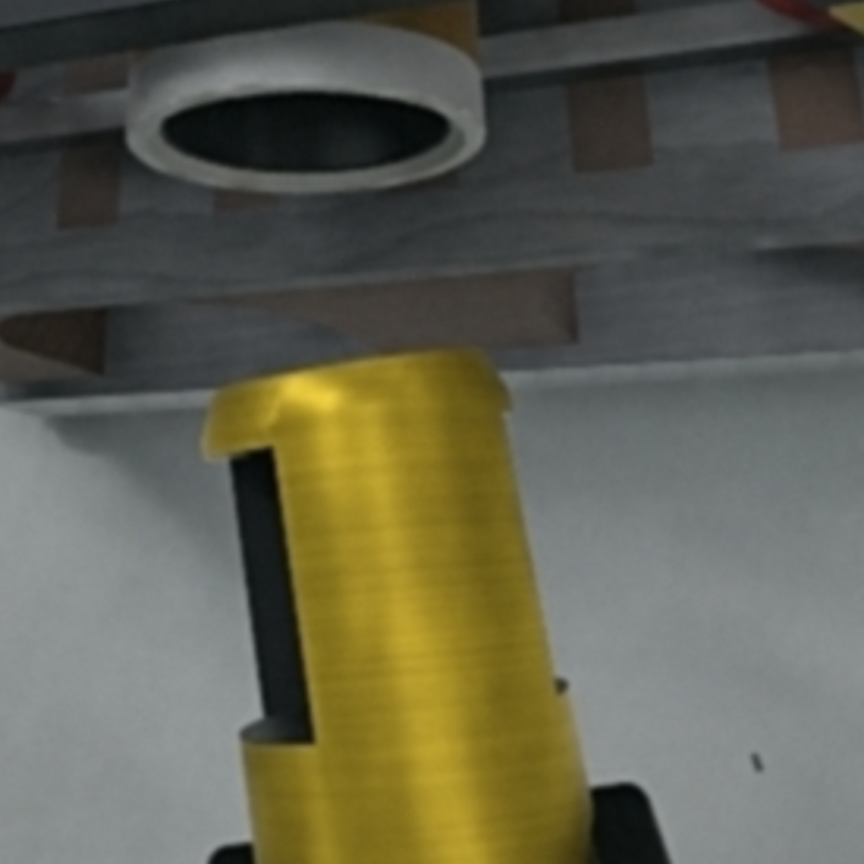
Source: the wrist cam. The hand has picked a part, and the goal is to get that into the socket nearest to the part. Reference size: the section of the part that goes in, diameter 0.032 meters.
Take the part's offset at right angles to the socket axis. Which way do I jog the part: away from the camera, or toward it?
away

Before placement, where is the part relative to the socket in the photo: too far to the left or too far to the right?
It's too far to the right.

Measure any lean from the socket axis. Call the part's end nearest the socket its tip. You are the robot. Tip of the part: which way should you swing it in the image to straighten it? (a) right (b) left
a

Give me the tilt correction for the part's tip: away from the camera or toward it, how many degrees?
Away from the camera, 3.9°

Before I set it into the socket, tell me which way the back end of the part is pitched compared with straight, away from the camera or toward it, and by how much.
Away from the camera by 3.9°

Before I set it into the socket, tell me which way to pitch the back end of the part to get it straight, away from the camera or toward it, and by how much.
Toward the camera by 3.9°
